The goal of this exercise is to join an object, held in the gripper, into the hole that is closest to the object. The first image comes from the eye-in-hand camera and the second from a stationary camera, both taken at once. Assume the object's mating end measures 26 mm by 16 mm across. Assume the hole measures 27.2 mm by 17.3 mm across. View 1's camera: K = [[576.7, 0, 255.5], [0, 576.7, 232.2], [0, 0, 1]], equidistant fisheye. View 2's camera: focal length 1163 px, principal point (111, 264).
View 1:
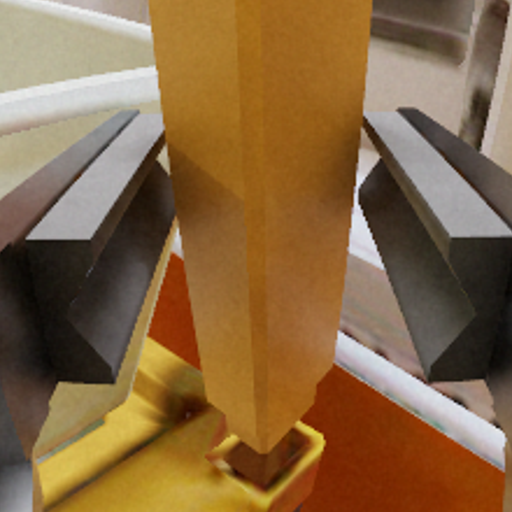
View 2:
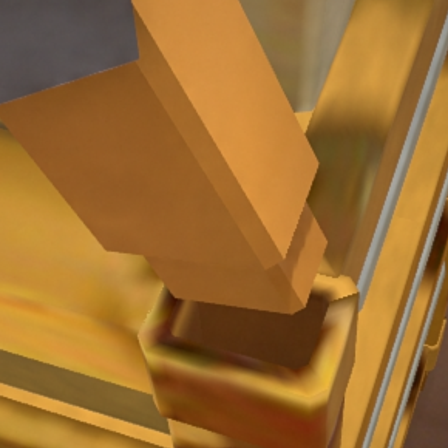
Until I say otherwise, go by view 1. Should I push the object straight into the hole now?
Not yet. Tilt the object's tail end 5° right and 17° to the far side, pivoting on its bottom. Then guide it straight in.
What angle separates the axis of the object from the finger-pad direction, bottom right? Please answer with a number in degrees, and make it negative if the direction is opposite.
0
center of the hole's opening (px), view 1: (265, 448)
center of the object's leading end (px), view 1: (271, 413)
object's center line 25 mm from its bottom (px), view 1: (271, 367)
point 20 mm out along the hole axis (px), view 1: (272, 405)
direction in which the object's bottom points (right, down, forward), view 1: [0.02, 0.74, 0.67]
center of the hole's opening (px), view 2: (248, 313)
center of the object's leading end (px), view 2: (246, 266)
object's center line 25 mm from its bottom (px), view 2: (193, 182)
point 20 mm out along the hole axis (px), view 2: (243, 254)
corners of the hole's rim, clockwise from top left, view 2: (194, 258), (333, 294), (306, 373), (162, 333)
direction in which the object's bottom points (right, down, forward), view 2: [0.42, 0.52, 0.74]
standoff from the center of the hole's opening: 16.3 mm
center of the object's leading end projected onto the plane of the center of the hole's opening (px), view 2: (250, 313)
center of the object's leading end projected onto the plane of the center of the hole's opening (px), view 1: (265, 447)
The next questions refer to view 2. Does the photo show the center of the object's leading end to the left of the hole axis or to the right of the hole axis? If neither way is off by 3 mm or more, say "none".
none
